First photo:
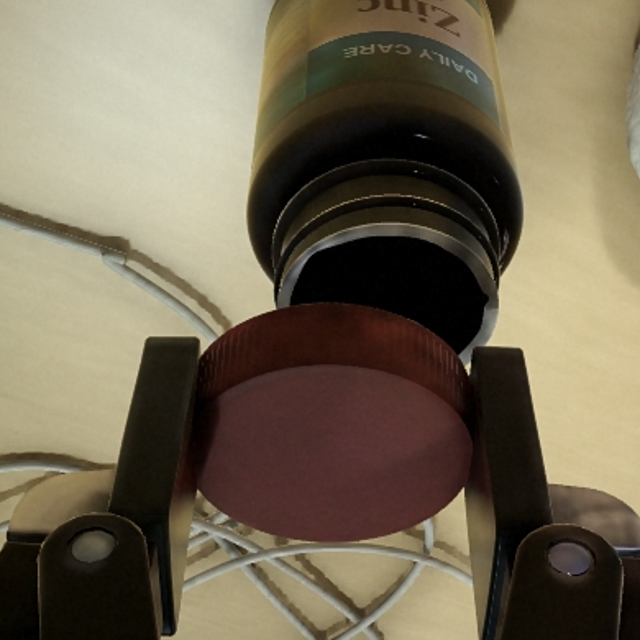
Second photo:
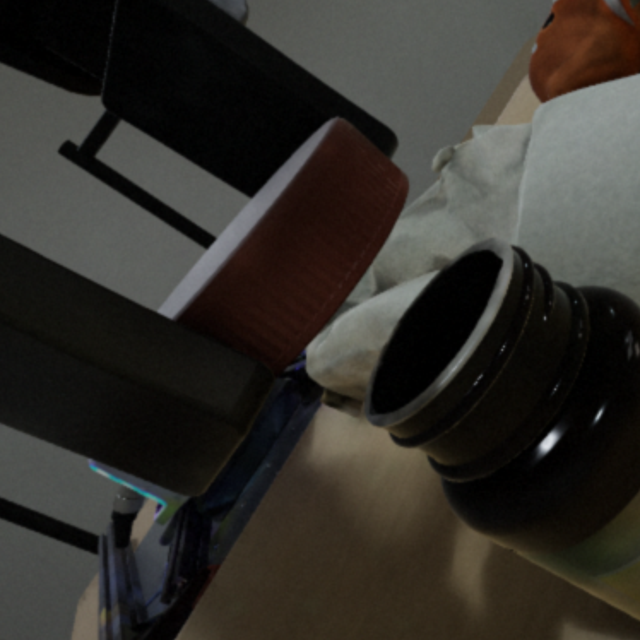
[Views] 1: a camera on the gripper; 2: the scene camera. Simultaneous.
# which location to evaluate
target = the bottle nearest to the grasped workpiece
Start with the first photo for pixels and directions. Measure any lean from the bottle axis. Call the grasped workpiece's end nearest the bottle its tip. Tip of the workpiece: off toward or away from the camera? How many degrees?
Toward, 4°
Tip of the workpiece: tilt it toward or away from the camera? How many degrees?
Away, 4°
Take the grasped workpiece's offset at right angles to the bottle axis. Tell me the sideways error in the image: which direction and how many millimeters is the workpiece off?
Left, 9 mm
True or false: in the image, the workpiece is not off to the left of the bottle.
False
